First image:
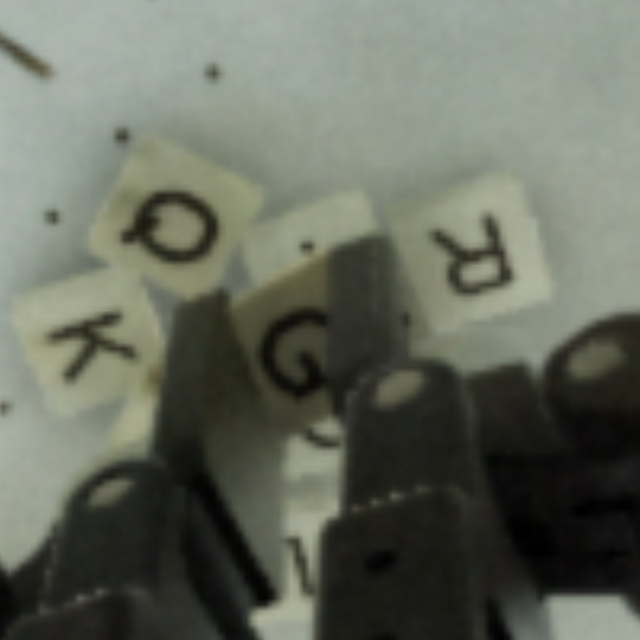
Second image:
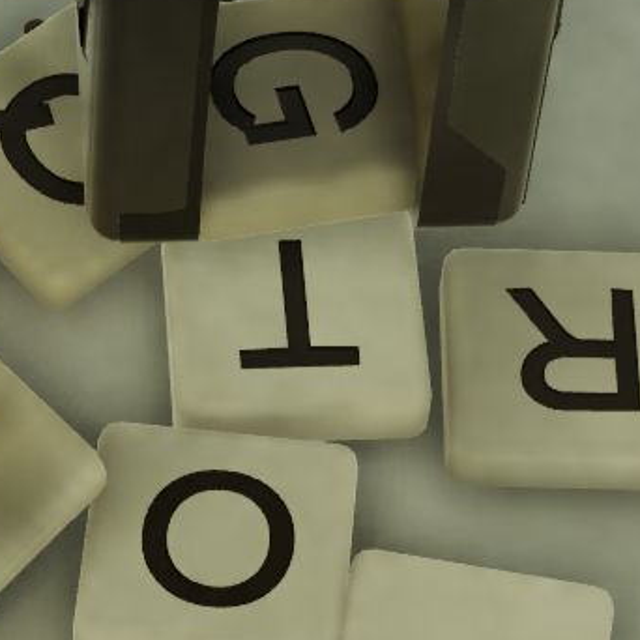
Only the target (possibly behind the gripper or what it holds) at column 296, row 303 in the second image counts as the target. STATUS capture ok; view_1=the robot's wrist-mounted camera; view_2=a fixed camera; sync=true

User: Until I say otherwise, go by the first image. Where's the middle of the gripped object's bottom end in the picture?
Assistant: x=308, y=338
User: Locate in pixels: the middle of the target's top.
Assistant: x=322, y=278
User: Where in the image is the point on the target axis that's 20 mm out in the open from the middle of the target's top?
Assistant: x=320, y=338
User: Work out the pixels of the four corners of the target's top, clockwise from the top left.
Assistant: x=233, y=243, x=360, y=194, x=410, y=313, x=286, y=358
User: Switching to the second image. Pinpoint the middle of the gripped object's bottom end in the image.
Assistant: x=291, y=132
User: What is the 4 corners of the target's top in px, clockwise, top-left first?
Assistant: x=160, y=203, x=412, y=196, x=435, y=407, x=174, y=414
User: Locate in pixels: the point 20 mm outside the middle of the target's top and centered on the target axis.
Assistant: x=312, y=138
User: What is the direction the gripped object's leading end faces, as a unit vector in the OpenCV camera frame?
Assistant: [-0.04, 0.66, 0.75]
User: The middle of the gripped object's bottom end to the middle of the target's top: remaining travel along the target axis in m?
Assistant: 0.0200 m
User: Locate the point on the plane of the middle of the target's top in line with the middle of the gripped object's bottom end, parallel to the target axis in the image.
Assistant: x=276, y=296
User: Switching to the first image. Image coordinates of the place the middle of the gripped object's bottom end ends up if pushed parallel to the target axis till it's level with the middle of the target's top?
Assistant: x=311, y=277
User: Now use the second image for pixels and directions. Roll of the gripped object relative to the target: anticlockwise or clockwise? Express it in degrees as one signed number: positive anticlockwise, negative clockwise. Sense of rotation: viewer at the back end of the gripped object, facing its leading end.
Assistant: 10
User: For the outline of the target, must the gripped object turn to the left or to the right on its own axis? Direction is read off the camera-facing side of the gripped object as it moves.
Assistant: left
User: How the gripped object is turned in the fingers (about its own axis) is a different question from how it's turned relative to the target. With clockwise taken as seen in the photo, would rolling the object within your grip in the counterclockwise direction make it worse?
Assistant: Yes
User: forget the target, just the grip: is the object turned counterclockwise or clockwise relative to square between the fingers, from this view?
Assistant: counterclockwise
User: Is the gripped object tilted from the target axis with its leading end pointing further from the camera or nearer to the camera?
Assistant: nearer
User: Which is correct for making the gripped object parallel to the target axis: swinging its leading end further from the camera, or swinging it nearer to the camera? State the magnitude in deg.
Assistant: further, 8°
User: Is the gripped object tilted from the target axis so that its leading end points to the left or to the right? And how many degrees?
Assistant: right, 1°
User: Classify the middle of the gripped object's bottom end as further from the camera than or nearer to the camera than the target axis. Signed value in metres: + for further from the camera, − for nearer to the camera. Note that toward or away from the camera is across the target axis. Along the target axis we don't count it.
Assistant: 0.0004
